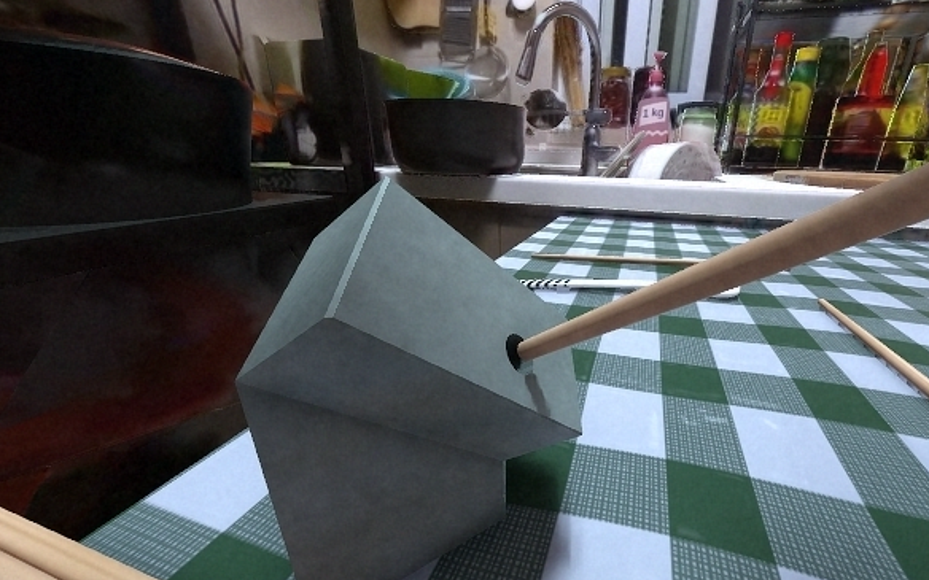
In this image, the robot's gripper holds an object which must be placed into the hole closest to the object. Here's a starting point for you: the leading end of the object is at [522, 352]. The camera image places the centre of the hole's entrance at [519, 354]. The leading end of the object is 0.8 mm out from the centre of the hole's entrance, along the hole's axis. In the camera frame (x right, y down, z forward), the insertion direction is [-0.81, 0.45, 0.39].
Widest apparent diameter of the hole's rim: 43 px
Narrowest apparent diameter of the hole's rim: 23 px
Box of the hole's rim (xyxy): [505, 333, 533, 375]
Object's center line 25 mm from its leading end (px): [615, 315]
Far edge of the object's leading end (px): [528, 349]
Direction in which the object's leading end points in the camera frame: [-0.73, 0.39, 0.56]
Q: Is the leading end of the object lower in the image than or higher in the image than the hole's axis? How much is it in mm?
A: 0 mm
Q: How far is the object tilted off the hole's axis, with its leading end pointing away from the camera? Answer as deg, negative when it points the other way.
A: 11.2
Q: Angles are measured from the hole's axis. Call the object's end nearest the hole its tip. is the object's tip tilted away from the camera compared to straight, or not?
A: yes
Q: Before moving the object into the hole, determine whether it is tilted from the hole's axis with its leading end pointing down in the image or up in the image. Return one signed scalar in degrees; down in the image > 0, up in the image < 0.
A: -2.5
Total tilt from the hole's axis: 11.5°
